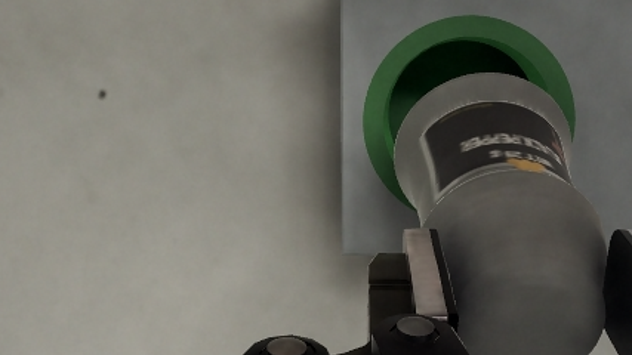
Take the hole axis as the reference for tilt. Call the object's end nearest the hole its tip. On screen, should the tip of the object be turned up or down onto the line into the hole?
down
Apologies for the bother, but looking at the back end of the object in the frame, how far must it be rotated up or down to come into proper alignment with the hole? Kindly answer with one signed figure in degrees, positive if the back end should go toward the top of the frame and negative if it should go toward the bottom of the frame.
+22°
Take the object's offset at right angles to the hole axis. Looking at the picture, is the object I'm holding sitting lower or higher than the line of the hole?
lower
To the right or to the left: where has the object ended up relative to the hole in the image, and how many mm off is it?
To the right, 2.3 mm
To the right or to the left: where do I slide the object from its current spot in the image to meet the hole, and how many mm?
To the left, 2.3 mm
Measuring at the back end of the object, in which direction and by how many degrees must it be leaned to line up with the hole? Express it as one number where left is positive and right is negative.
+4°
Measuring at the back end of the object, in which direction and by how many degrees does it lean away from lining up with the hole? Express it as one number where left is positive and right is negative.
-4°
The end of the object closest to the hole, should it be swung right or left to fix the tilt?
It should be swung right.
